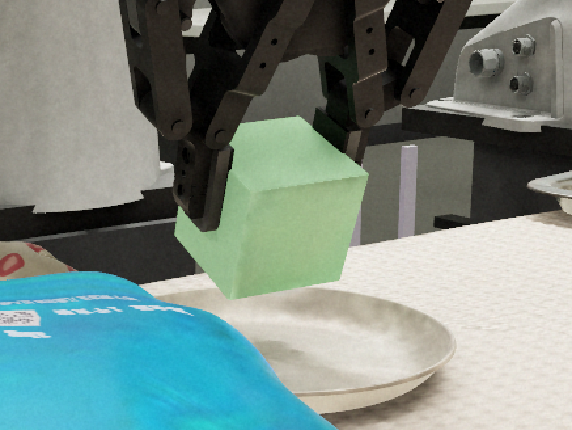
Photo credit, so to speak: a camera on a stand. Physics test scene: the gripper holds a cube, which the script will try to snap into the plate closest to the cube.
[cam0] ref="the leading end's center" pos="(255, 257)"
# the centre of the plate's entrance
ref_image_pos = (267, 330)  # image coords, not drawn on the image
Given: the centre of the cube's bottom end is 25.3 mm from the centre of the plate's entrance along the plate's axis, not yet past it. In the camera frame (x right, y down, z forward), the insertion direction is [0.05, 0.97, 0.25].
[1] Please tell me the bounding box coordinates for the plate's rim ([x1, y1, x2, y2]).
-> [97, 285, 450, 390]
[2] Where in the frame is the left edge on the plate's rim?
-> (97, 327)
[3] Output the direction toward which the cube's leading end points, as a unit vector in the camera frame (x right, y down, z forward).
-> [-0.03, 0.83, 0.56]
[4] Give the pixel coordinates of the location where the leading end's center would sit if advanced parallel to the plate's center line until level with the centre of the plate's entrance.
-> (254, 317)
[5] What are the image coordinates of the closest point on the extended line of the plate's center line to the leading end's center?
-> (268, 269)
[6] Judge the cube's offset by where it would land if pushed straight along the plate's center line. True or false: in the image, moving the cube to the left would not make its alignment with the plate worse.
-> False
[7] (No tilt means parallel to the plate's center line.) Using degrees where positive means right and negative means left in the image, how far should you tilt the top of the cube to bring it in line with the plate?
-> -9°
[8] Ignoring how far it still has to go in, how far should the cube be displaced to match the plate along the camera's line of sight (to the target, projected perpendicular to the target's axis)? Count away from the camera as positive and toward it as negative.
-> -18.2 mm
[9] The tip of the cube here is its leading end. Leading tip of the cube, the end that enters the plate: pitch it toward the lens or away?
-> Toward the lens
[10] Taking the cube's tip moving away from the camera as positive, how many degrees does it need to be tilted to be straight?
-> -18°
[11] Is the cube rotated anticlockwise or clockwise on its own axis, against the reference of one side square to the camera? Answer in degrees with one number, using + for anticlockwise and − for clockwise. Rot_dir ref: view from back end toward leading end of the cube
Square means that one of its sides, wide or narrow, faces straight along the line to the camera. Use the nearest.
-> 34
